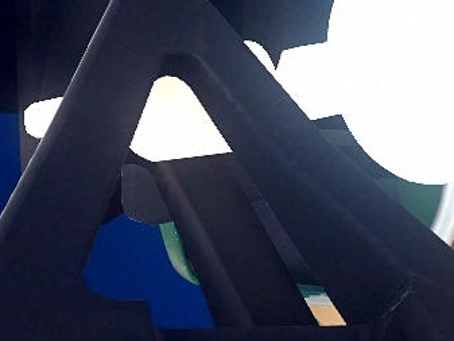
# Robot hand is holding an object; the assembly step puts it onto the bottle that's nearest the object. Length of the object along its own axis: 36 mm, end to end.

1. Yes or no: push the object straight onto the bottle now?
No. Swing the object's tail end 4° down in the image and 4° closer to the camera, pivoting on its leading end. Shift the object 2.4 mm farther from the camera. Then guide it straight on.
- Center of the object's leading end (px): (253, 94)
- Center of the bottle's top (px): (297, 84)
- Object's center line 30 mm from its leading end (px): (69, 116)
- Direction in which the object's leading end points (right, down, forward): [0.84, -0.09, 0.53]
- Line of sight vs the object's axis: 61°
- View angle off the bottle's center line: 54°
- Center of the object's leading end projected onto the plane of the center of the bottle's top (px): (306, 84)
